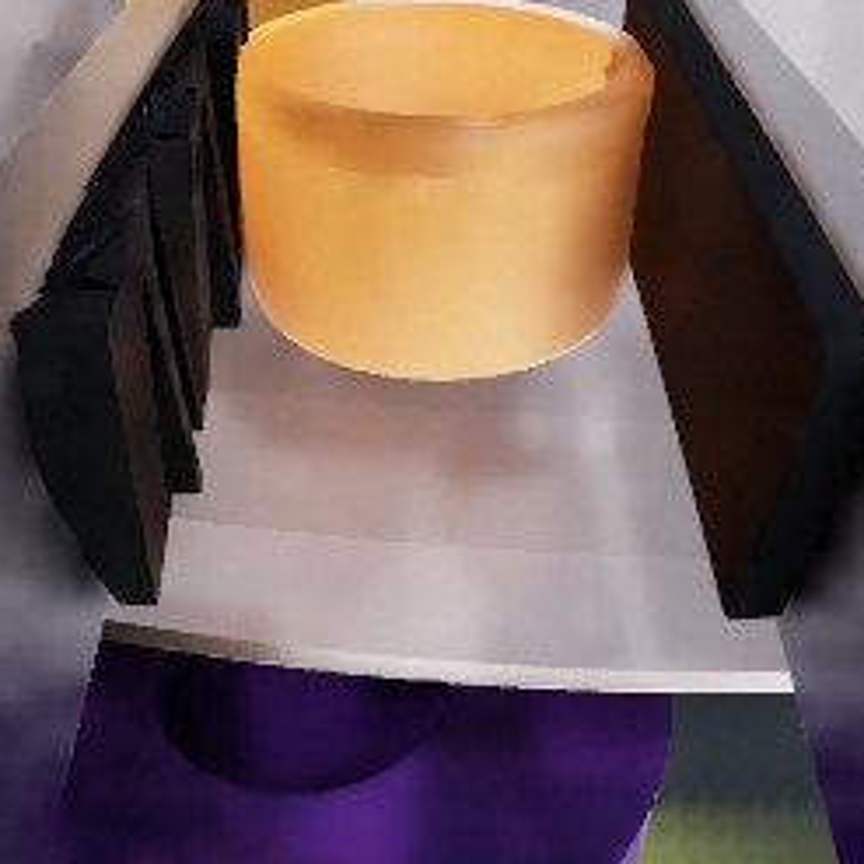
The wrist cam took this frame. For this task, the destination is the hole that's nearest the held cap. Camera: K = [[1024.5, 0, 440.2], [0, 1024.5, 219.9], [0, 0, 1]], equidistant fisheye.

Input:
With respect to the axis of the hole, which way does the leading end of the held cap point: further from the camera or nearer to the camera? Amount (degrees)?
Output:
1° further
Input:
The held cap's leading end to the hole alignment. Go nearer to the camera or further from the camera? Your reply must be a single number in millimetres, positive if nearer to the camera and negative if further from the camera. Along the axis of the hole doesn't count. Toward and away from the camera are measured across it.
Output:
+2.0
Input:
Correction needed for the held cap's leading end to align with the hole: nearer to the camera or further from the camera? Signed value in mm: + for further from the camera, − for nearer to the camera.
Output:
-2.0
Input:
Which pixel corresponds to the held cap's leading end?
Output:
[437, 278]
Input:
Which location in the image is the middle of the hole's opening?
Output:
[298, 667]
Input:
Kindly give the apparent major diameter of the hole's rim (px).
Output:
304
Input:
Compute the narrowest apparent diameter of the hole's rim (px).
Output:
231
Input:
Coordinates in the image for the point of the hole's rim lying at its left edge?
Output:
[147, 668]
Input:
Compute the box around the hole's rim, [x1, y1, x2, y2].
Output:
[148, 561, 450, 793]
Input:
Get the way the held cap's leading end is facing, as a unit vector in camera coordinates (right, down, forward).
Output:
[-0.01, 0.89, 0.46]
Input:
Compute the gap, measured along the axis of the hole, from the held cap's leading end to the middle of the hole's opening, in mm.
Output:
45.2
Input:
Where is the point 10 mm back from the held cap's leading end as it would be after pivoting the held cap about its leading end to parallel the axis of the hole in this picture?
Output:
[438, 163]
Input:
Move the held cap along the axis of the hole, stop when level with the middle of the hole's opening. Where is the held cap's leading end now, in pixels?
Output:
[434, 645]
